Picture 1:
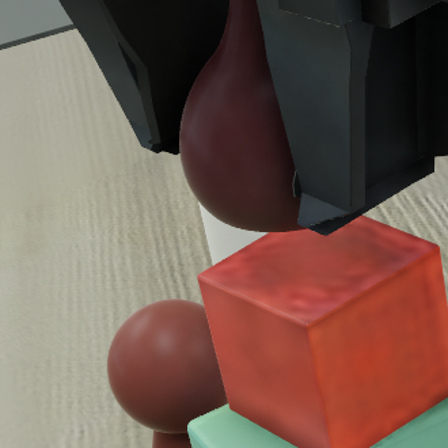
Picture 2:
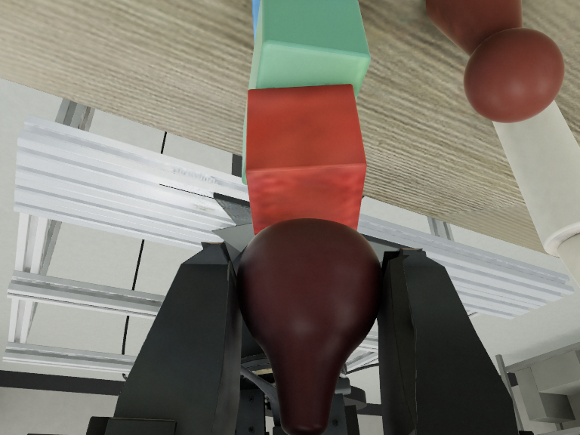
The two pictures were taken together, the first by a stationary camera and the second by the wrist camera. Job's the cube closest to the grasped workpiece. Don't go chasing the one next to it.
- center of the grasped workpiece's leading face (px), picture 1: (289, 186)
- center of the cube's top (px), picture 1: (314, 257)
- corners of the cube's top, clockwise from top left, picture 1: (191, 271), (324, 198), (445, 242), (302, 325)
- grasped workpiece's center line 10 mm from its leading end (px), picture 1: (283, 132)
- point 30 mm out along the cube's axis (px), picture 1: (284, 93)
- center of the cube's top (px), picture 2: (306, 205)
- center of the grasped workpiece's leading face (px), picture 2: (310, 250)
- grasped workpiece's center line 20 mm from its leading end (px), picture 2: (307, 331)
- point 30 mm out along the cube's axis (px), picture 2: (314, 315)
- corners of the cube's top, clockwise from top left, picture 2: (244, 170), (371, 166), (357, 234), (253, 238)
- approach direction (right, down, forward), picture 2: [-0.04, -0.83, 0.56]
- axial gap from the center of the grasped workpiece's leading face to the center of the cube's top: 15 mm
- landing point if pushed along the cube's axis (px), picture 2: (306, 200)
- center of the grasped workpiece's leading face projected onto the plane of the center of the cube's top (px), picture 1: (303, 263)
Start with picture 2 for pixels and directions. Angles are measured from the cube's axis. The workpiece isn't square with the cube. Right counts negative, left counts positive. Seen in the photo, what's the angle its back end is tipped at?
5°
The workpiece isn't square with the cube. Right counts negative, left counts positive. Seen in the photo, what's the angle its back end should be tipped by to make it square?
-5°
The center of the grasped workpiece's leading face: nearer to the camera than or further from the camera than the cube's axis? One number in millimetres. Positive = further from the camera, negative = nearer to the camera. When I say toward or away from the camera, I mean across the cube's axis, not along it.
-2
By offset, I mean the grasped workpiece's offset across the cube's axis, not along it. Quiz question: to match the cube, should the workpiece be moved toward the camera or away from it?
Away from it
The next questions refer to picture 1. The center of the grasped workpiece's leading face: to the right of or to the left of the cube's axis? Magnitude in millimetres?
2 mm left
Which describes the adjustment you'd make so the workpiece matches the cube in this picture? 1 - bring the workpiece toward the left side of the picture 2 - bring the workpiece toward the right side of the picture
2
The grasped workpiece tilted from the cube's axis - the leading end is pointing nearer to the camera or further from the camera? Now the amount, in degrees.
4 degrees further
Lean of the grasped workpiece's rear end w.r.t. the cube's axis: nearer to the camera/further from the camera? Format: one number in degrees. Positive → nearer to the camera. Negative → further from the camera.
4
